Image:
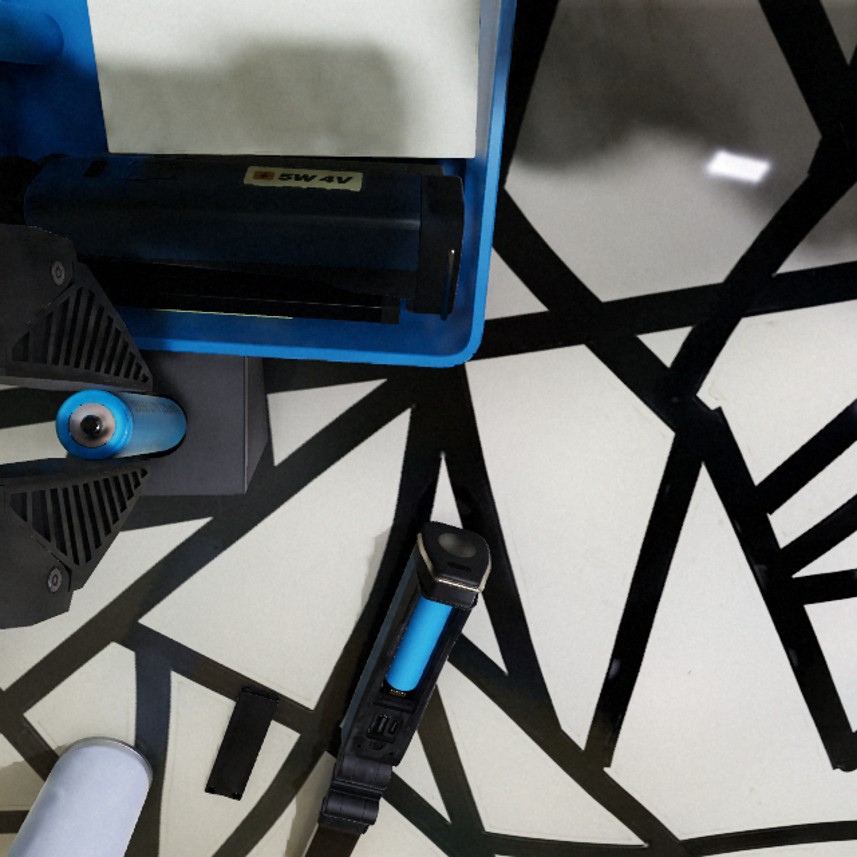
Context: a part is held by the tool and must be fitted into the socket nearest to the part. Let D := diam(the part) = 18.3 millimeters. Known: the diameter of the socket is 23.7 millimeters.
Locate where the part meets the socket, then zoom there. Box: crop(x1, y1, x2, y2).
crop(70, 340, 220, 490)
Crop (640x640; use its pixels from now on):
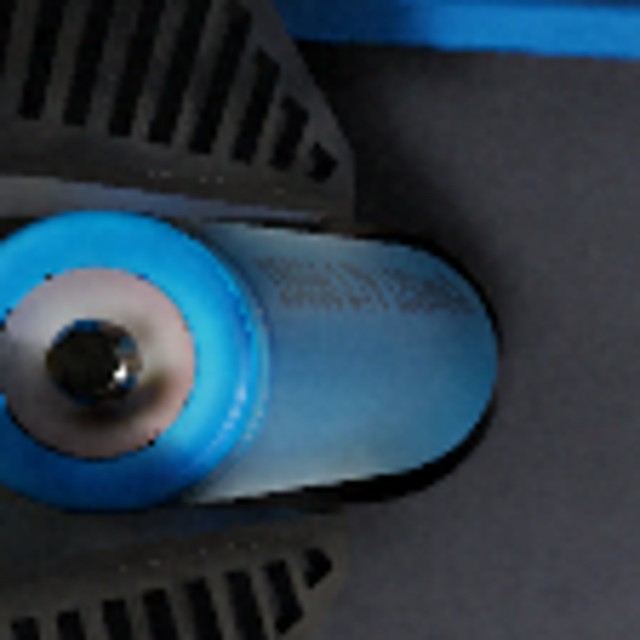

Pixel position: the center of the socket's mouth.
(358, 363)

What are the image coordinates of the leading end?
(380, 358)

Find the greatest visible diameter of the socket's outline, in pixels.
297

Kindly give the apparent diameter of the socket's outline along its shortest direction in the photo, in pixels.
280

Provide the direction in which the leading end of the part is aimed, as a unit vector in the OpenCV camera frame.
[-0.10, -0.01, 0.99]

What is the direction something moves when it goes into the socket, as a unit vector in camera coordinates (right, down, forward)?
[-0.21, 0.00, 0.98]

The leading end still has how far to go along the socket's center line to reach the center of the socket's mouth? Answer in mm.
Unclear from nearly end-on: roughly 2 to 32 mm. A look from the side would help.

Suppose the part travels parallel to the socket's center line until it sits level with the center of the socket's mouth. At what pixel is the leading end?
(407, 358)

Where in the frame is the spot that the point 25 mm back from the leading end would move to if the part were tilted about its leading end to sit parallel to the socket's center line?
(331, 357)

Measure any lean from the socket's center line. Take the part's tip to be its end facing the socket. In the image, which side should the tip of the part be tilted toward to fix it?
Left
